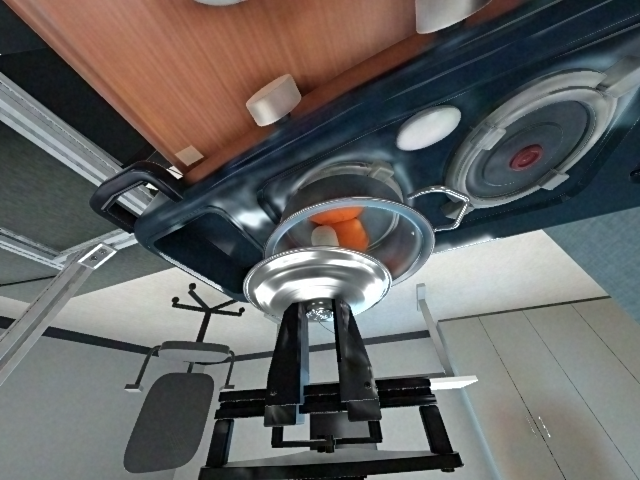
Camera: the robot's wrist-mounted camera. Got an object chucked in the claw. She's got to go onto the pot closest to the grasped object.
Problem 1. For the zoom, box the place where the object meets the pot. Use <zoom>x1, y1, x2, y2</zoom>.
<zoom>130, 20, 520, 410</zoom>
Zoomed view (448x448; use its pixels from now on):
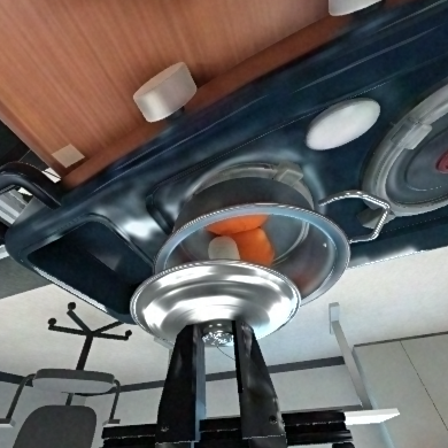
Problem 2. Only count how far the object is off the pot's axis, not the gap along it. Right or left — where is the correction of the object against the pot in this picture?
Right
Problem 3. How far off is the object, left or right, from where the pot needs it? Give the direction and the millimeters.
19.3 mm left
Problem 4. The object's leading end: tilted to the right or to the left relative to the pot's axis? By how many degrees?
1° left
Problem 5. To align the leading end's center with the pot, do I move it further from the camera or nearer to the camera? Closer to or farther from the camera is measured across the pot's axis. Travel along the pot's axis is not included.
Nearer
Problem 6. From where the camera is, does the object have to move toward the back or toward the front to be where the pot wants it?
front
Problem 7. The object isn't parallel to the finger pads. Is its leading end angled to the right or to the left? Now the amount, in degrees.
0°
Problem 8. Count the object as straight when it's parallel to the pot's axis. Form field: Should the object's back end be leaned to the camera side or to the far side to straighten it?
The back end should be leaned 3° to the far side.
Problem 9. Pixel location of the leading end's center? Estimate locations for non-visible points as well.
(216, 310)
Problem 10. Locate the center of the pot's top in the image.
(248, 279)
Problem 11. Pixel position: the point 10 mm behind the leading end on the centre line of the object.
(217, 326)
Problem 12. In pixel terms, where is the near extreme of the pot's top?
(250, 203)
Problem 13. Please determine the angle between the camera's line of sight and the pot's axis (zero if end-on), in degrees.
57
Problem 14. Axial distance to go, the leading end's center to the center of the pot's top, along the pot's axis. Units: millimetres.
6.2 mm
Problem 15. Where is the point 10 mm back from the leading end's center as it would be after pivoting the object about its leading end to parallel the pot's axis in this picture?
(216, 327)
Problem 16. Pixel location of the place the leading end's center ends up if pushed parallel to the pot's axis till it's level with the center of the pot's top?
(216, 300)
